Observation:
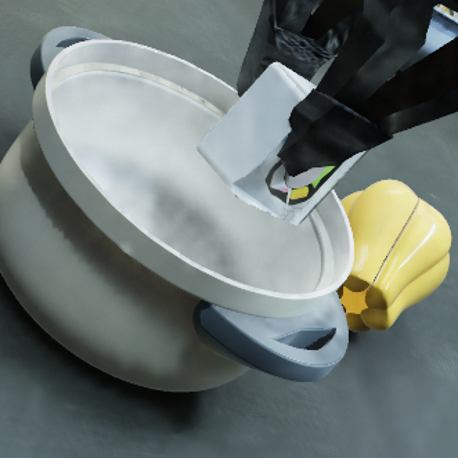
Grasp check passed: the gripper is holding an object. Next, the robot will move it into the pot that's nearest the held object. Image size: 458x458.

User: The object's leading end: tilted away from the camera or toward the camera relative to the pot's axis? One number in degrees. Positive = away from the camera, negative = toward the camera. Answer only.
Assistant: -15
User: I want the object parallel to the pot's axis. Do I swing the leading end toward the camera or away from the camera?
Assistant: Away
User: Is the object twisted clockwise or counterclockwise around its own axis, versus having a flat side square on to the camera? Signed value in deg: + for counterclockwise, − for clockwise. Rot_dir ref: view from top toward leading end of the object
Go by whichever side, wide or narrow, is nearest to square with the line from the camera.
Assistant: -35
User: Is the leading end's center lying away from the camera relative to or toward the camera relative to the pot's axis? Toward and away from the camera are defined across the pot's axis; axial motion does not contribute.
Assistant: Toward
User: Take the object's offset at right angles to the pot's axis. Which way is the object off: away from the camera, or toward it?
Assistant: toward
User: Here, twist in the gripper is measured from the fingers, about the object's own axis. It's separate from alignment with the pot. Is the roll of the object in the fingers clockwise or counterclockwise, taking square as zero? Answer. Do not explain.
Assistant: Counterclockwise
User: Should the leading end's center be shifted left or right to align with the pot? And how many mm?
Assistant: Left, 15.6 mm
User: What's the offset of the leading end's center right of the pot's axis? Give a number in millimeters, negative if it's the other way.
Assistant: +15.6
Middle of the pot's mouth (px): (206, 161)
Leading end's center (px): (247, 189)
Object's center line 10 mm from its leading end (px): (268, 165)
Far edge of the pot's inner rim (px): (252, 105)
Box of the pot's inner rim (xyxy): [50, 44, 349, 293]
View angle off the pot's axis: 63°
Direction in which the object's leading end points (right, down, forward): [-0.66, 0.73, 0.19]
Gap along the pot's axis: 8.3 mm
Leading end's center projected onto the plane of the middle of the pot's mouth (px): (232, 207)
